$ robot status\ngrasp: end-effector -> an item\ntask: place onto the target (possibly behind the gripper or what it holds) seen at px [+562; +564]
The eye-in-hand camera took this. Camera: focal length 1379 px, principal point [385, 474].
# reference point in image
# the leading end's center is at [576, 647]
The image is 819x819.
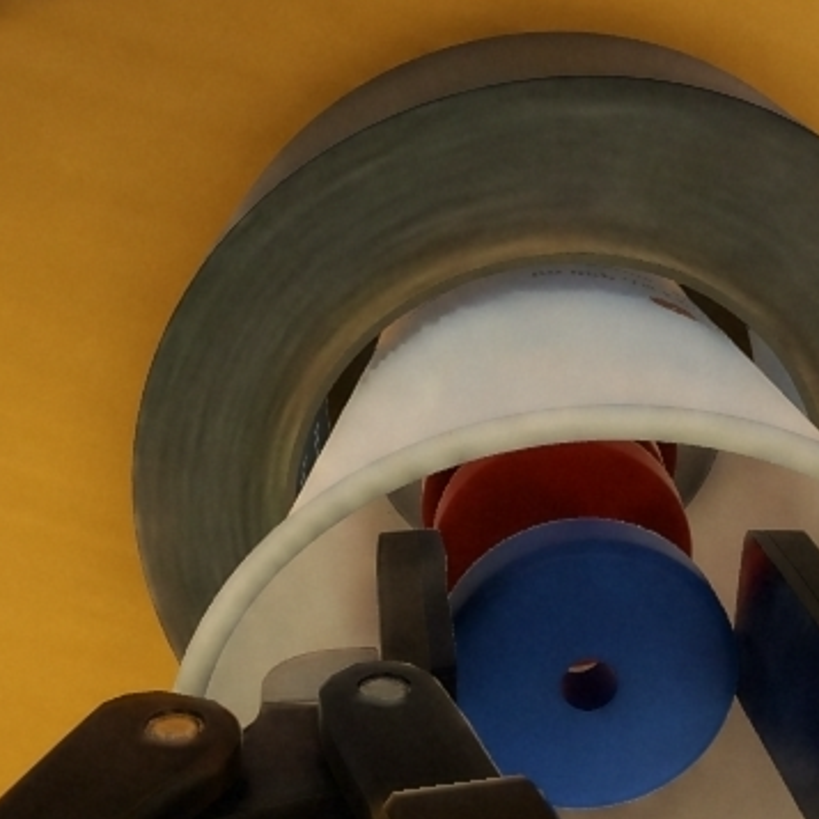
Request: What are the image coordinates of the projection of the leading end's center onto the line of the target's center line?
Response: [576, 650]
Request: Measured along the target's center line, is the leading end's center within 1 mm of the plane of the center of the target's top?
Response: no
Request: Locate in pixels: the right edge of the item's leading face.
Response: [720, 621]
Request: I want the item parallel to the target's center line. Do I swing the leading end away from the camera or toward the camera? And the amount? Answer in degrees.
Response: toward, 4°
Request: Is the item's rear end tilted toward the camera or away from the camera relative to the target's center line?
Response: toward
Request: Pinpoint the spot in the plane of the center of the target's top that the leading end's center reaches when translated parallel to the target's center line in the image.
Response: [563, 561]
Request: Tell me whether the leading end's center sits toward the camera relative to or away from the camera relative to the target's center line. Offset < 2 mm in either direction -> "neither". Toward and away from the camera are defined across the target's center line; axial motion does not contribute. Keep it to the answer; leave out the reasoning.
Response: neither
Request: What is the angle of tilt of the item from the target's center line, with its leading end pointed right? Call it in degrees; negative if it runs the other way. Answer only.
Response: -5
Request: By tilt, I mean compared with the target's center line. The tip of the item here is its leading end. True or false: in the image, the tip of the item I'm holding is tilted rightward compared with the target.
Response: False
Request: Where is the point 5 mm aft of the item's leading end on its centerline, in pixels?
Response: [583, 666]
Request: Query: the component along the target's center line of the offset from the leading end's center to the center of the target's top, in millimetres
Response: 22 mm
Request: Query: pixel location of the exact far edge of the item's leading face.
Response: [596, 768]
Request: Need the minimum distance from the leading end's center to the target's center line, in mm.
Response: 0 mm
